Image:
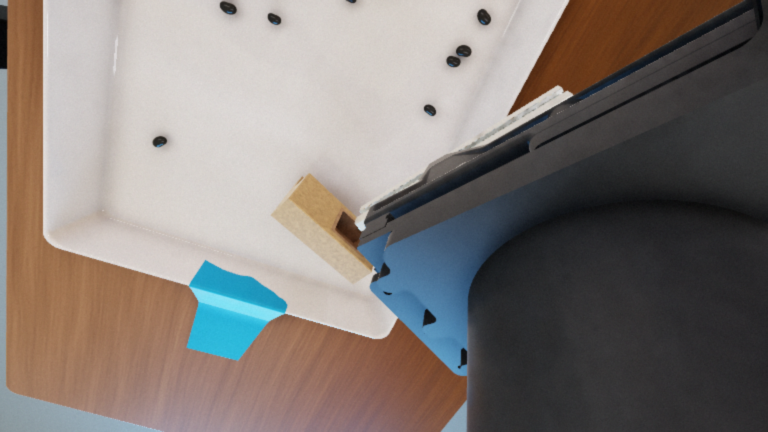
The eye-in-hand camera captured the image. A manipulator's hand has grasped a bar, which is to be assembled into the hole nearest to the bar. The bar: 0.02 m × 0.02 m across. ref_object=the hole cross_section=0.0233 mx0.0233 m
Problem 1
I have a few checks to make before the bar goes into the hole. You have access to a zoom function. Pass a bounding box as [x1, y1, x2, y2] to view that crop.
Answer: [300, 190, 400, 290]
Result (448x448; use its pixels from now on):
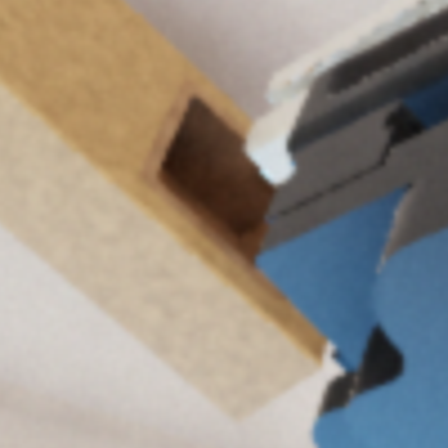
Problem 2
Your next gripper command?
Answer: Swing the bar's rear end 6° up in the image, pivoting on its leading end. Shift the bar 3.2 mm up in the image and 3.4 mm away from the camera. Then slide it straight in.
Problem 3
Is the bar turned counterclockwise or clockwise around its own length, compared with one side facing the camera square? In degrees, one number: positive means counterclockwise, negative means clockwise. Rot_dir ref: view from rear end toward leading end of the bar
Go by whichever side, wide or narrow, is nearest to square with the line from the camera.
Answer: 23
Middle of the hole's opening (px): [233, 186]
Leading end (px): [305, 160]
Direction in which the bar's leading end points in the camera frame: [-0.78, 0.45, 0.44]
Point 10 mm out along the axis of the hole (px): [281, 149]
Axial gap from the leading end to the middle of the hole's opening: 13.9 mm
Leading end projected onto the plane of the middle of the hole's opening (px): [236, 211]
